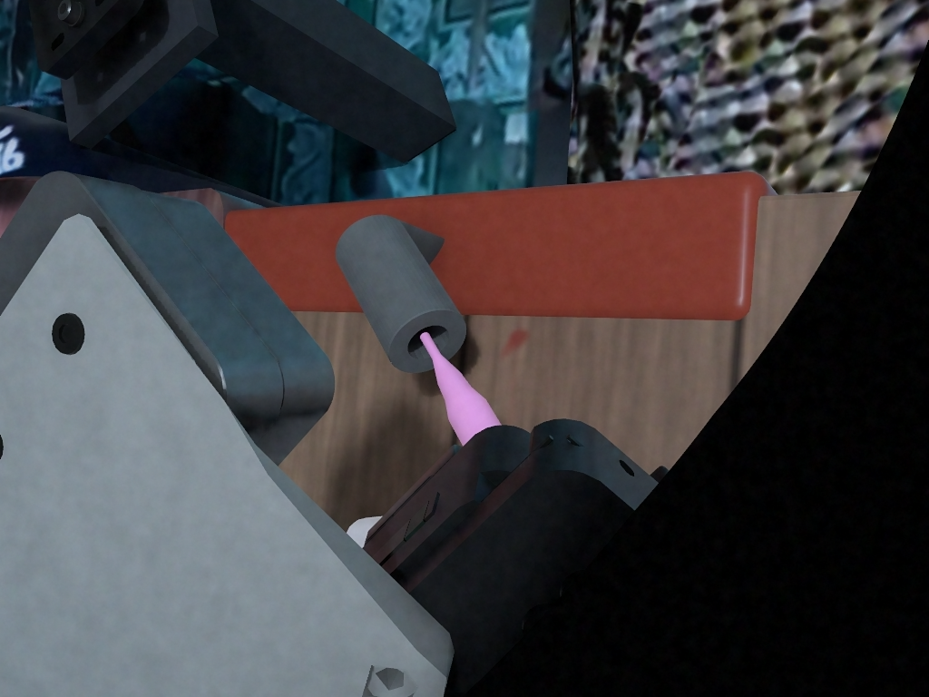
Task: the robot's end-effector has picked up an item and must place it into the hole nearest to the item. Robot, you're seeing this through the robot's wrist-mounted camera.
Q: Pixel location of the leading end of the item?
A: [424, 336]

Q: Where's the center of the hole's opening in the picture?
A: [428, 342]

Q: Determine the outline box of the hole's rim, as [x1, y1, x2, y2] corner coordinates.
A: [407, 325, 448, 358]

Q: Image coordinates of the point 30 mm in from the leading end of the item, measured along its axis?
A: [467, 410]

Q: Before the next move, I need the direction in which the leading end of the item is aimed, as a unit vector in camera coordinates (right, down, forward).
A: [-0.41, -0.66, 0.63]

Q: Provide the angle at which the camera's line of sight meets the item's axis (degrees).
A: 49 degrees

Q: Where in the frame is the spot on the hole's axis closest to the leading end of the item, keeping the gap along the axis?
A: [431, 347]

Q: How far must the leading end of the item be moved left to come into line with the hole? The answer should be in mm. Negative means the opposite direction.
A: 0.0

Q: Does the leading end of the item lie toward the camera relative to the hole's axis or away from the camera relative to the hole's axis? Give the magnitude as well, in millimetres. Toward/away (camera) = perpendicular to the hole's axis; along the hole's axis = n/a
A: Toward, 6.0 mm

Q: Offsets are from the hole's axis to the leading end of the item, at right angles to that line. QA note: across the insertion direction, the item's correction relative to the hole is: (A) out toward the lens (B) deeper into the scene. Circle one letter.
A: B
